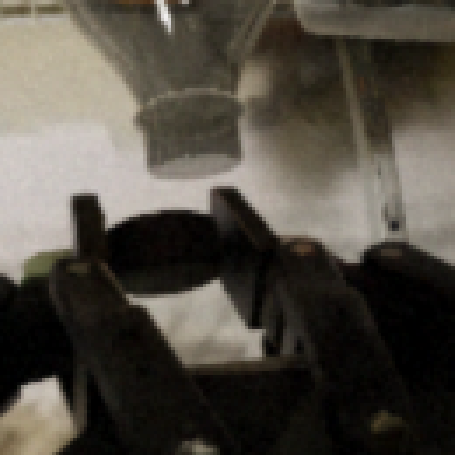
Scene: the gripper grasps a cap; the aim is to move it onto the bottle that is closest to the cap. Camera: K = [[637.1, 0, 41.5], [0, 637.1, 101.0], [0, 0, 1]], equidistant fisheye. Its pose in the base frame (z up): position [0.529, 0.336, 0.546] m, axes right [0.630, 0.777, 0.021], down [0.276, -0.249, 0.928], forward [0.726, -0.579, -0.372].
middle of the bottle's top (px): (194,168)
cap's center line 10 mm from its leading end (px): (164,270)
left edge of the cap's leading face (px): (102,241)
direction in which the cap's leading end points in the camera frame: [-0.04, -0.83, 0.56]
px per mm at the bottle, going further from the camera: 1.0
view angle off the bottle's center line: 75 deg
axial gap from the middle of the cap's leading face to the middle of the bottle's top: 14.5 mm
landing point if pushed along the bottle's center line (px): (156,178)

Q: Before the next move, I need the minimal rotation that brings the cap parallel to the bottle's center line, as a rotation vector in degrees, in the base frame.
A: [9, 9, 0]

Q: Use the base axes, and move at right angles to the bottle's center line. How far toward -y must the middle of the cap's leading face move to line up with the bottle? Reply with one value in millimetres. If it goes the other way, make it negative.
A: -11.9

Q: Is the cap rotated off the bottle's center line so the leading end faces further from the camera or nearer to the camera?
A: further

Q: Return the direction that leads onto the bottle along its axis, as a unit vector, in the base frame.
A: [0.00, 0.00, -1.00]

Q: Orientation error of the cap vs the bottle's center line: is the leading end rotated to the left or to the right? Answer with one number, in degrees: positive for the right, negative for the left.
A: -4

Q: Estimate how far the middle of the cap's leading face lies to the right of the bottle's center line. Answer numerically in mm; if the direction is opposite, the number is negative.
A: -10.1

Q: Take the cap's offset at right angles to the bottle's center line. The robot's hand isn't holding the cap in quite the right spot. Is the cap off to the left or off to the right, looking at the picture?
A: It's off to the left.

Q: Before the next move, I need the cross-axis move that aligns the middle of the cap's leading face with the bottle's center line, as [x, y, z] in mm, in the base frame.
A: [-1.4, 11.9, 0.0]

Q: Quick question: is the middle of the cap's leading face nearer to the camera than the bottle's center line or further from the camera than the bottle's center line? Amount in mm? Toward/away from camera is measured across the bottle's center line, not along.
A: Can't tell exactly from this view: somewhere between 1.0 mm nearer and 13.0 mm further. I'd look again from closer, or from another side.
